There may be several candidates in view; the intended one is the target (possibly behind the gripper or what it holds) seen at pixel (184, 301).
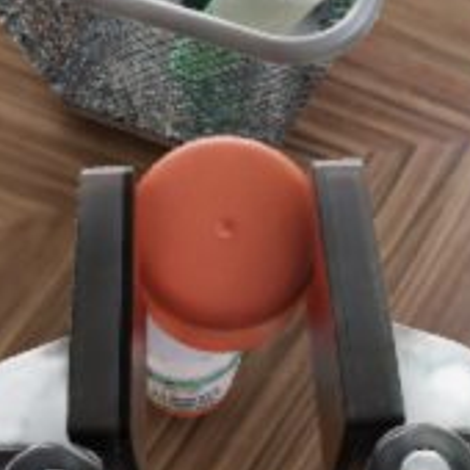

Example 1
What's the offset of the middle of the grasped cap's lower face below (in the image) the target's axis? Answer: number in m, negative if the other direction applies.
+0.001
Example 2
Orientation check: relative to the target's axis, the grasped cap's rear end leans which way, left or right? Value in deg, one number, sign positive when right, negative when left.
-1
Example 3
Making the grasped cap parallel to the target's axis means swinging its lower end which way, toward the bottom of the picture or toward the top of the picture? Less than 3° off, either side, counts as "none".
none
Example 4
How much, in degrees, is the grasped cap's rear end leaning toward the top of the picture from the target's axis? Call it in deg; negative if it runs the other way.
-1
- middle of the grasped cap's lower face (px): (221, 266)
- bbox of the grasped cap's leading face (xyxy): [133, 183, 308, 353]
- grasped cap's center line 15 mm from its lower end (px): (224, 240)
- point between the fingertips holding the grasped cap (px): (223, 207)
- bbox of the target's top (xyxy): [120, 239, 248, 365]
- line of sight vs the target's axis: 12°
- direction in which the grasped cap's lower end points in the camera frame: [0.00, 0.21, 0.98]
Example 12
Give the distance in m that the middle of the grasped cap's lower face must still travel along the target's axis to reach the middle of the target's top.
Can't tell exactly when looking along the axis: about 0.021 to 0.038 m. A side view would help.
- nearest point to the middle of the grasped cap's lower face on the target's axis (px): (182, 260)
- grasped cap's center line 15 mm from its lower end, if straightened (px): (225, 239)
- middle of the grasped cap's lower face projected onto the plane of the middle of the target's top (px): (216, 306)
